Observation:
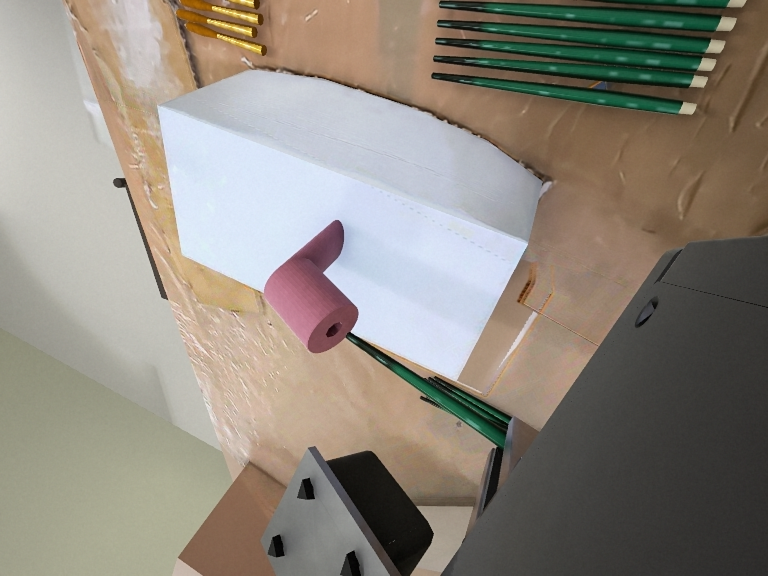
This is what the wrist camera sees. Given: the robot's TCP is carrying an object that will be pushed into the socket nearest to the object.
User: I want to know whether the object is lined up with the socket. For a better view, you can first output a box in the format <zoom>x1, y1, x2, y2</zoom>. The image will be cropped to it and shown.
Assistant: <zoom>300, 300, 410, 410</zoom>
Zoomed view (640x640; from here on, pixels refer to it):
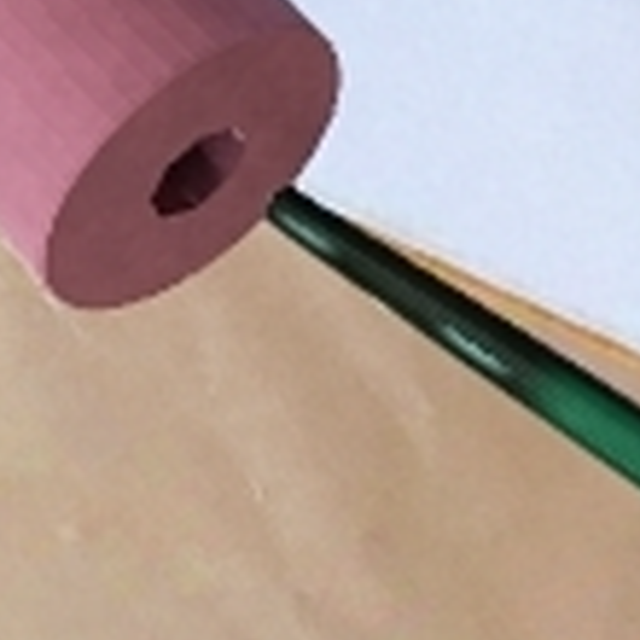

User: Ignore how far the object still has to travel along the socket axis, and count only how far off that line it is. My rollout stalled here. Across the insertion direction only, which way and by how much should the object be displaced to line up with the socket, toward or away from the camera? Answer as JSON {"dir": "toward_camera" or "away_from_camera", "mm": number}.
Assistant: {"dir": "toward_camera", "mm": 2}

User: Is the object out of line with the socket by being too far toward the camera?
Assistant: No

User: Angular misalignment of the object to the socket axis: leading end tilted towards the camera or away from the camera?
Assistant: Towards

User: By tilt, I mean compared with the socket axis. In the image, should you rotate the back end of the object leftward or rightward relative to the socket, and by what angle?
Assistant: Leftward, 12°
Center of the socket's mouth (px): (198, 173)
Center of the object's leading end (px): (268, 197)
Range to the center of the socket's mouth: 17.8 cm
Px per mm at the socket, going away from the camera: 5.9
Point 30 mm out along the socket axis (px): (453, 450)
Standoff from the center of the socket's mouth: 4 mm
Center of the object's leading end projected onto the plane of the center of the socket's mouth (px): (233, 159)
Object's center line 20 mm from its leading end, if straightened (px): (436, 377)
